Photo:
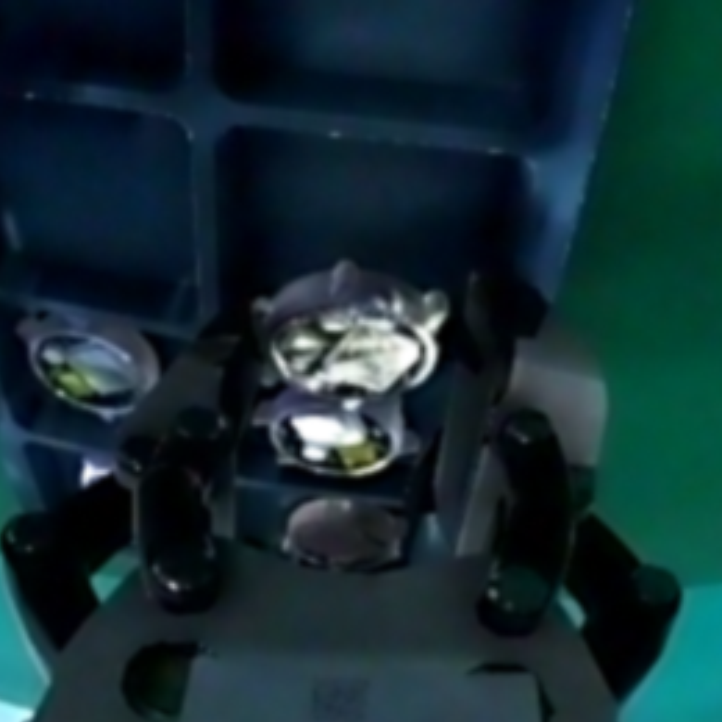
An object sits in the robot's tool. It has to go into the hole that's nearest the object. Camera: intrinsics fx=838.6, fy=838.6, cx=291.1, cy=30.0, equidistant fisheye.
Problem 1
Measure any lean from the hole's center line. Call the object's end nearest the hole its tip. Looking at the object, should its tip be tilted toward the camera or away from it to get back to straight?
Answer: away
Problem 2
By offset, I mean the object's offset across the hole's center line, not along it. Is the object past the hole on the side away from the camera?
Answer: Yes
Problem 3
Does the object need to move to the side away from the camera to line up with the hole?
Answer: No
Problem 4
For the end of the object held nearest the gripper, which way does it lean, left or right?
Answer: right
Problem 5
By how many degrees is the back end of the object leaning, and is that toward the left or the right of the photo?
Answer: 4°, toward the right.
